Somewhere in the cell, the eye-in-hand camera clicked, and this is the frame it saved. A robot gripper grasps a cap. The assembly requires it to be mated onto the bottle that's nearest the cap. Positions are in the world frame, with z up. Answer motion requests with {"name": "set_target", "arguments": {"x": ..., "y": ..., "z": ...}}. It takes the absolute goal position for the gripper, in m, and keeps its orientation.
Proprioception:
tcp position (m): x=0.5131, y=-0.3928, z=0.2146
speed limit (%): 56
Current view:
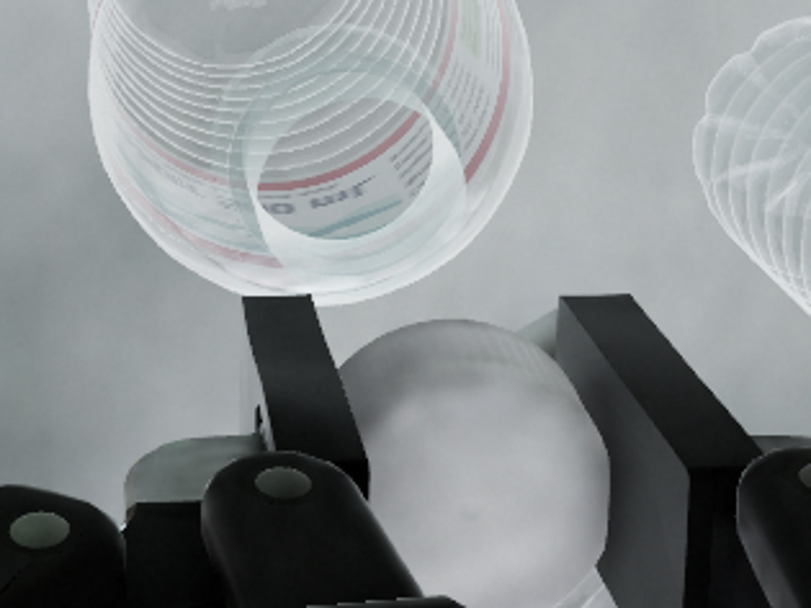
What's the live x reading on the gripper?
0.5131
